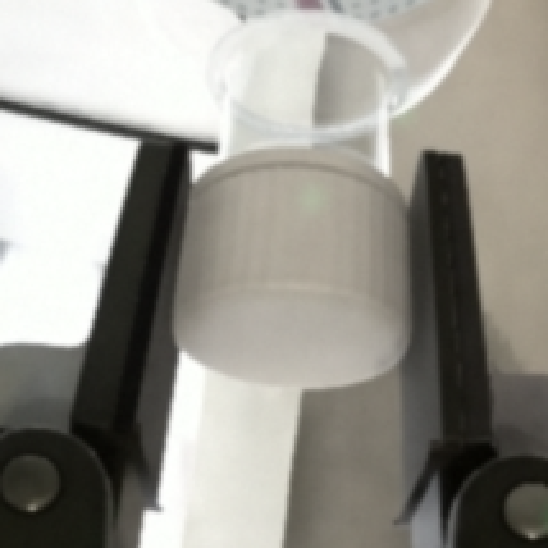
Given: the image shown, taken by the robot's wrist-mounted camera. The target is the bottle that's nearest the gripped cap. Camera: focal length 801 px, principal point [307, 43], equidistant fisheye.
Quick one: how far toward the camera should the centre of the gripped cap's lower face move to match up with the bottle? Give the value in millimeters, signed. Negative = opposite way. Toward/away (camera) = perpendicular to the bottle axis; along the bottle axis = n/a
-0.6
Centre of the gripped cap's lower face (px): [296, 216]
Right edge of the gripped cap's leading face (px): [406, 221]
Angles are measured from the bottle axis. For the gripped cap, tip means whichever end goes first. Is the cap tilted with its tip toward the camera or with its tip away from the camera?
It's tilted 5.7° with its tip away from the camera.
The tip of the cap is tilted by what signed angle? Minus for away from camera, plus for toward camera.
-5.7°
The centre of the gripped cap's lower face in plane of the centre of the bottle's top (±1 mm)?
No
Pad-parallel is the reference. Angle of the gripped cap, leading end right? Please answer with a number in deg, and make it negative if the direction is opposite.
-0.4
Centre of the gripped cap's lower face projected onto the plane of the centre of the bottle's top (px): [298, 185]
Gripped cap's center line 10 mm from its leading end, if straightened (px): [293, 289]
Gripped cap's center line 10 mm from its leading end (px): [293, 286]
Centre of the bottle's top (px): [301, 187]
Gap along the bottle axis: 4.6 mm
